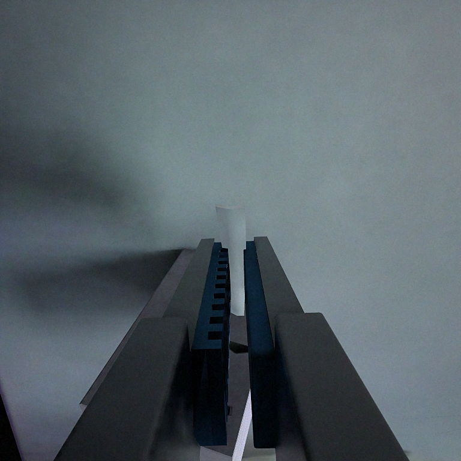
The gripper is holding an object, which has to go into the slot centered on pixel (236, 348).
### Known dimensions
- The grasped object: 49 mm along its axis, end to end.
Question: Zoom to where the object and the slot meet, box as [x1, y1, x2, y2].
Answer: [170, 220, 320, 370]
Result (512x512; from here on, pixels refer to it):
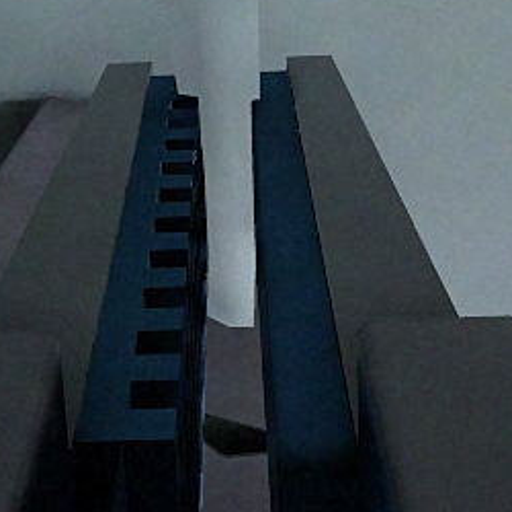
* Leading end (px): (228,319)
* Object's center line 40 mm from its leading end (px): (208,43)
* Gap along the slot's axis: 7.7 mm
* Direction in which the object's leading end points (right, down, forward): [0.05, 0.66, 0.75]
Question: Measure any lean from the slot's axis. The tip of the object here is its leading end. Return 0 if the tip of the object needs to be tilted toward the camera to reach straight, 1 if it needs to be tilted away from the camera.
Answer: 0
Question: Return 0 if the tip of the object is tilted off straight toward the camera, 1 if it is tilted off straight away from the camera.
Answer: 1
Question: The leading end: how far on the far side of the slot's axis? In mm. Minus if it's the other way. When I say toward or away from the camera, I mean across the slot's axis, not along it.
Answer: 7.6
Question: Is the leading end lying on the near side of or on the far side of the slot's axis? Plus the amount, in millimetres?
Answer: Far side, 7.6 mm
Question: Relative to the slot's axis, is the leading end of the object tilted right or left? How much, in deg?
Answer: Right, 3°
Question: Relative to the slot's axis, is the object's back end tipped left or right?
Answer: Left
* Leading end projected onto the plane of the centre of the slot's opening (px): (226,371)
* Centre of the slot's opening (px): (227,438)
